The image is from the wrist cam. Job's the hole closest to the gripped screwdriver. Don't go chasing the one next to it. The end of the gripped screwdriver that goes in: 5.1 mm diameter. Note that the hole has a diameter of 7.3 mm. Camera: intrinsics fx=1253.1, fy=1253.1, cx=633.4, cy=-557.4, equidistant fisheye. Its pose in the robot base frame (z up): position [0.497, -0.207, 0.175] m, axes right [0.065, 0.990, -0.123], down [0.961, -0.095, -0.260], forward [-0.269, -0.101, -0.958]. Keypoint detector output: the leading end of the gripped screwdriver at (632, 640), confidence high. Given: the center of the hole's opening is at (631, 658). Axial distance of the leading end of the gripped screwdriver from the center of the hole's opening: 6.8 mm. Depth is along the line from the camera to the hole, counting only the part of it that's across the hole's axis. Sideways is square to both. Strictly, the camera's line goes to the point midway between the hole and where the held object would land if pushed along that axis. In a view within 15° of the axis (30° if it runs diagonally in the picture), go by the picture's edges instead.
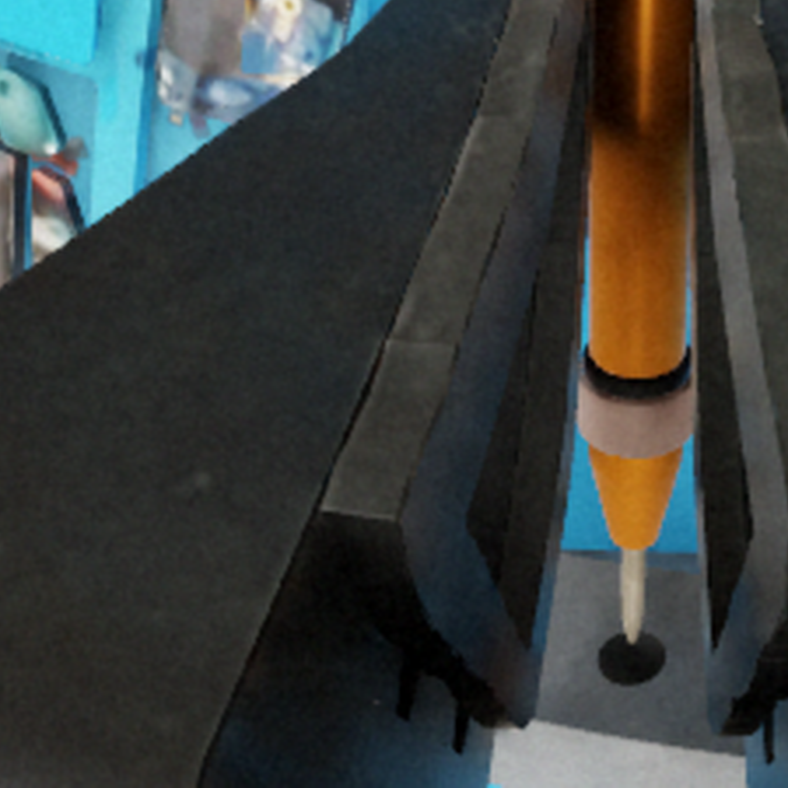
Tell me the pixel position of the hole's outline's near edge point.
(647, 681)
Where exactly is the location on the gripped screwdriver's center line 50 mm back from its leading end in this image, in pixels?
(638, 291)
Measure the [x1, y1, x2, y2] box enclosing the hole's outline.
[597, 630, 665, 685]
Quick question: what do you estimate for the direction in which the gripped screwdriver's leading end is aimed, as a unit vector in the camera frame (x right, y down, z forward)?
[-0.01, 1.00, -0.05]
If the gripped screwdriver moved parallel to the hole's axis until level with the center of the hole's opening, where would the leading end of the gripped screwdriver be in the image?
(646, 662)
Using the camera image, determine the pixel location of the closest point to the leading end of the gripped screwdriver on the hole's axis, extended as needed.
(616, 636)
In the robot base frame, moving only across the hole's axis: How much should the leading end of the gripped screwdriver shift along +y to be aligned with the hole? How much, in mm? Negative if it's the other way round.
-1.6
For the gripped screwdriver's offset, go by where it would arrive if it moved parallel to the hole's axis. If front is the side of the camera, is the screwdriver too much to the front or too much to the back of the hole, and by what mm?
Too much to the front, 1.3 mm.
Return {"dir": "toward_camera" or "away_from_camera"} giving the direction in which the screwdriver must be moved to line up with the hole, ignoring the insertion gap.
{"dir": "away_from_camera"}
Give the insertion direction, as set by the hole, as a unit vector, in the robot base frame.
[0.88, 0.11, -0.47]
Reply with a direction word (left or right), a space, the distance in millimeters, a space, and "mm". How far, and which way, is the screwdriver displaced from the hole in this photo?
right 1.1 mm
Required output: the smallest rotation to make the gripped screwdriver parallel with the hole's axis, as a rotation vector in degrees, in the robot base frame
[4, 16, 11]
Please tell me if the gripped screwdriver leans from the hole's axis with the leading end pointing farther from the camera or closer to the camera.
Closer
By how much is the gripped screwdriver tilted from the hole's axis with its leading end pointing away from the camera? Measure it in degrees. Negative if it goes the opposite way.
-7
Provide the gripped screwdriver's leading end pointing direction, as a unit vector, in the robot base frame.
[0.97, -0.10, -0.21]
